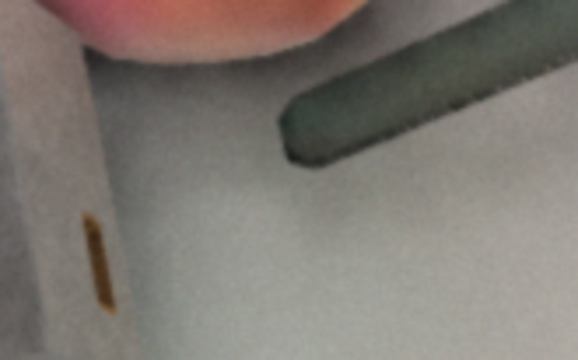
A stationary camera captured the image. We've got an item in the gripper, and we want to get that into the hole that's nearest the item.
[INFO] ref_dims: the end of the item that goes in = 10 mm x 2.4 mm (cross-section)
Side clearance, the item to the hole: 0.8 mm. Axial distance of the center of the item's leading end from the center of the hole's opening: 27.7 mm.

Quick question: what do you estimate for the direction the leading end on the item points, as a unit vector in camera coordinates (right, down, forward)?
[-0.84, 0.37, 0.39]
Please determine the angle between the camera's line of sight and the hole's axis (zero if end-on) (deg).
65°
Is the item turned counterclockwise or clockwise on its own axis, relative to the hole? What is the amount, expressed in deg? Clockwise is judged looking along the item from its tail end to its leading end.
clockwise, 7°
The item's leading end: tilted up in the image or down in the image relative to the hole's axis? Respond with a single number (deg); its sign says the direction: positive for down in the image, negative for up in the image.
1
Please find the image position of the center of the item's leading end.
(285, 141)
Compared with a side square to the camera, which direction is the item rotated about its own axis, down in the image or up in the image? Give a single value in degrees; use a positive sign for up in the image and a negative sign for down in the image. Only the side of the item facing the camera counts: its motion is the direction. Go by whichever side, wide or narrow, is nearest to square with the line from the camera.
35
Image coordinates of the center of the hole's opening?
(98, 262)
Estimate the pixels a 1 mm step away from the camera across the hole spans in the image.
3.3
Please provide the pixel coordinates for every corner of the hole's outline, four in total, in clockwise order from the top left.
(82, 216), (98, 225), (115, 309), (98, 302)
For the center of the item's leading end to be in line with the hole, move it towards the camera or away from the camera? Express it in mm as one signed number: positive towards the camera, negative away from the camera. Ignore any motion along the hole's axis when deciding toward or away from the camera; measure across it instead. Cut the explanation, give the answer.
1.4
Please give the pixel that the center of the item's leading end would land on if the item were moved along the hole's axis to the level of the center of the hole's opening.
(87, 223)
